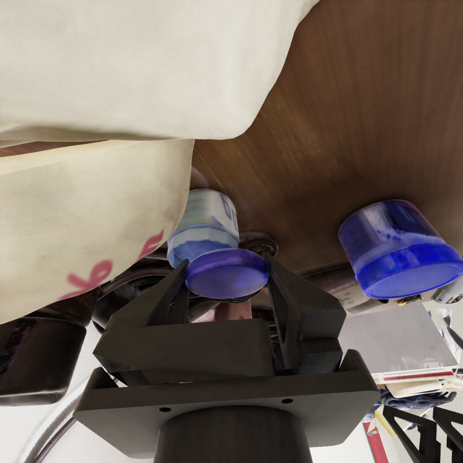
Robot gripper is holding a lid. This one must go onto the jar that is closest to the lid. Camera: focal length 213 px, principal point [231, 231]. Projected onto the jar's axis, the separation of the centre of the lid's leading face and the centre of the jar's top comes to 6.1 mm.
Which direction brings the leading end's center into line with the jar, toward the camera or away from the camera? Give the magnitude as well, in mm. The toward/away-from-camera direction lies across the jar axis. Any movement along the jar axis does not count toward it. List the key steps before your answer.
Leading end at [227, 268], jar at [203, 259]
Gap along the axis ≈ 6.1 mm
Pushed straight on, it lands at [227, 261]
Its miss has a component of 1.8 px away from the camera
Scale that way ≈ 0.66 px/mm
Offset = 1.8 / 0.66 = 2.7 mm
So: Toward, 2.7 mm
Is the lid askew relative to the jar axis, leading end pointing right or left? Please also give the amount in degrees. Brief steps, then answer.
Leading end at [227, 268]
10 mm back along its center line: [228, 280]
If it were straight, that would be at [227, 280]
The difference has a component of 0.1 px right
At about 1.37 px/mm, that's 0.1 / 1.37 = 0.1 mm
Its back end leans asin(0.1 / 10) = 1° that way, so its leading end points left
So: Left, 1 degree
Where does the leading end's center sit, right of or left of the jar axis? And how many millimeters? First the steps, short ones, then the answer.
Leading end at [227, 268], jar at [203, 259]
Gap along the axis ≈ 6.1 mm
Pushed straight on, it lands at [227, 261]
Its miss has a component of 23.4 px right
Scale that way ≈ 1.31 px/mm
Offset = 23.4 / 1.31 = 17.9 mm
So: Right, 17.9 mm
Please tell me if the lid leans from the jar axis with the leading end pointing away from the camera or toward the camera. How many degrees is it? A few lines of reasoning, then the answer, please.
Leading end at [227, 268]
10 mm back along its center line: [228, 280]
If it were straight, that would be at [227, 280]
The difference has a component of 0.0 px toward the camera
At about 0.6 px/mm, that's 0.0 / 0.6 = 0.0 mm
Its back end leans asin(0.0 / 10) = 0° that way
So: 0 degrees
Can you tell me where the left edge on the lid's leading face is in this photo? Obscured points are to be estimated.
[188, 269]
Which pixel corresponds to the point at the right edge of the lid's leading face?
[265, 266]
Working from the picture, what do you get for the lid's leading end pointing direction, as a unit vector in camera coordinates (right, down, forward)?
[-0.06, -0.78, 0.62]
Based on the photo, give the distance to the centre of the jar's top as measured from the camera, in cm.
16.4 cm
